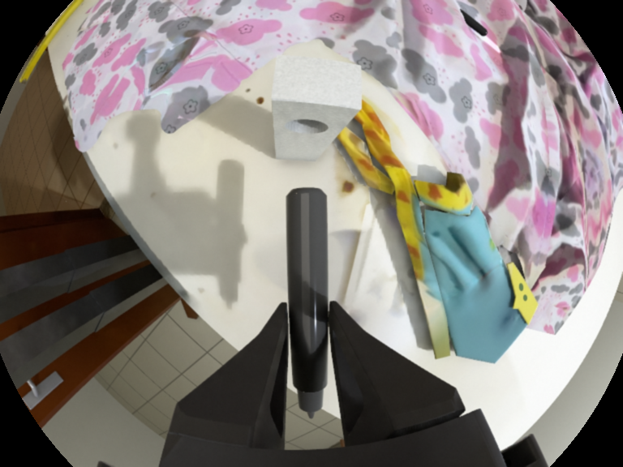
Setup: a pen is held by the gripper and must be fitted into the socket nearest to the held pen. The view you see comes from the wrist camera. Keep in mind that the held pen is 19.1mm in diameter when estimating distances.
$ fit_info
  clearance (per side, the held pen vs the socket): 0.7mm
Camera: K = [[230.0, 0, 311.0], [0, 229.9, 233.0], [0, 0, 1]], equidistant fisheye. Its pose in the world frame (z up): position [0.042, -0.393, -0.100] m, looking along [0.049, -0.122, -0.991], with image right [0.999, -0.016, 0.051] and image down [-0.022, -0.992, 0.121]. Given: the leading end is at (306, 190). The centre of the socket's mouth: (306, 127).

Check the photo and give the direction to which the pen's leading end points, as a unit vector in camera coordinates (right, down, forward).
[-0.02, -1.00, -0.02]
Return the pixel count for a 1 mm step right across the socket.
2.1
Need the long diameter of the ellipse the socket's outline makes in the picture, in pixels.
43
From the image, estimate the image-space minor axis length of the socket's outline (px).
14
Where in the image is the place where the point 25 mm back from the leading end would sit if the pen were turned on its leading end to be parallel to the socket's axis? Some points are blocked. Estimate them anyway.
(303, 243)
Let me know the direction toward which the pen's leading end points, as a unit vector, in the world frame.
[0.00, 0.99, -0.10]
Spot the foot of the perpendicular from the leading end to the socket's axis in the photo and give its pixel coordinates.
(303, 189)
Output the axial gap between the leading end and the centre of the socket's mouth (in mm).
31
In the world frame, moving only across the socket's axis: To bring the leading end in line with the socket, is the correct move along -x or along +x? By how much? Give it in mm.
2 mm -x
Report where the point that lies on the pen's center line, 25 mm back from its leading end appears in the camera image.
(307, 243)
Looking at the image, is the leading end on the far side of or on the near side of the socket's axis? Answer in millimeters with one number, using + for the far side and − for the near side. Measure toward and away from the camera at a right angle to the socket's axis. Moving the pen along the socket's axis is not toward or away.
0
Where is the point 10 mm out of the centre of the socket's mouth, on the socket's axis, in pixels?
(305, 146)
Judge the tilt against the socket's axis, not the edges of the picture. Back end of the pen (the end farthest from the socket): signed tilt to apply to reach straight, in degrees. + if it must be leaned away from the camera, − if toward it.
6°
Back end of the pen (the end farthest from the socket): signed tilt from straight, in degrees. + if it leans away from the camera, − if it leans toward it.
-6°
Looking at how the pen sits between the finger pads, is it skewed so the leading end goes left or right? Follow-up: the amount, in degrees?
0°
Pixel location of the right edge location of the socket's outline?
(328, 128)
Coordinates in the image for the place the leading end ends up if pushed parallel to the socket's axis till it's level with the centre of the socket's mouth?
(309, 127)
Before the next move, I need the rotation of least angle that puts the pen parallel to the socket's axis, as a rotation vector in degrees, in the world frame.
[6, 0, -4]
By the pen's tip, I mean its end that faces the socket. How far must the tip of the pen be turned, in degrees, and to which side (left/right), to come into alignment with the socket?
4 degrees, right
